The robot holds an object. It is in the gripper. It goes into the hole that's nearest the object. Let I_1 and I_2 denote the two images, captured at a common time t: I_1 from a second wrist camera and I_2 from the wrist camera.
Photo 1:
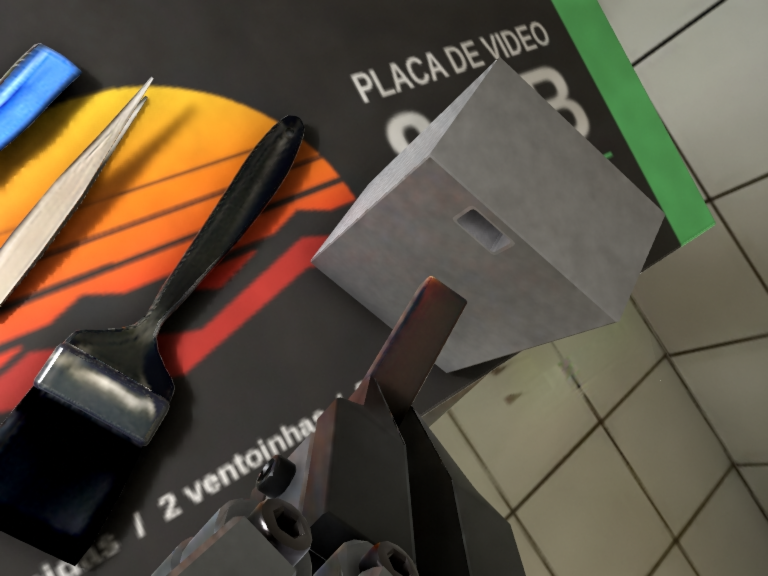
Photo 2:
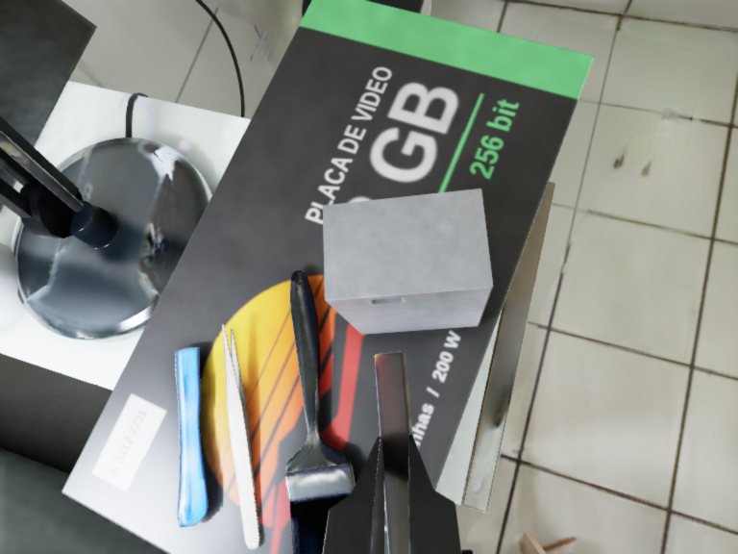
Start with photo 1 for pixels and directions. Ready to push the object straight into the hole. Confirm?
Not yet. Twist the object 7° clockwise, as seen from its back end. Then guide it straight in.
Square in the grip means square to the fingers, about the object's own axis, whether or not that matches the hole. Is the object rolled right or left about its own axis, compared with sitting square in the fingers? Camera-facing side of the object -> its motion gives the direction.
left
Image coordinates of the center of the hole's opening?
(483, 231)
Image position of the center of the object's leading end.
(444, 291)
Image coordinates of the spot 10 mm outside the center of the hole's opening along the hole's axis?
(464, 262)
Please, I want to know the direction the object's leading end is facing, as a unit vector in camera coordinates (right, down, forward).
[0.47, -0.75, 0.47]
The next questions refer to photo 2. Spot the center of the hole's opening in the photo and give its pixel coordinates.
(387, 301)
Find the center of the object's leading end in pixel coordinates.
(390, 353)
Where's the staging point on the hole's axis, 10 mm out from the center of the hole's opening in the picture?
(388, 328)
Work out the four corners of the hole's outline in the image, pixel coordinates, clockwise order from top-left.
(369, 299), (402, 297), (404, 302), (372, 304)
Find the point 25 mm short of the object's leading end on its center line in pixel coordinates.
(395, 427)
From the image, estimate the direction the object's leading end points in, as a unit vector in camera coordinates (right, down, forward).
[-0.07, -0.96, 0.28]
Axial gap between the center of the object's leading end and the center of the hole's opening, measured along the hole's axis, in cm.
1.88 cm
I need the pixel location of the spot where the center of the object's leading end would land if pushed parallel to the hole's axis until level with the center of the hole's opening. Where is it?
(386, 301)
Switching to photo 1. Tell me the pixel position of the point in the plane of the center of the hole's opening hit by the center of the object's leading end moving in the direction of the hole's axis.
(481, 231)
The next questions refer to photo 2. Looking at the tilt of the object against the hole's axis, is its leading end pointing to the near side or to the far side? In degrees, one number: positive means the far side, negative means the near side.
0
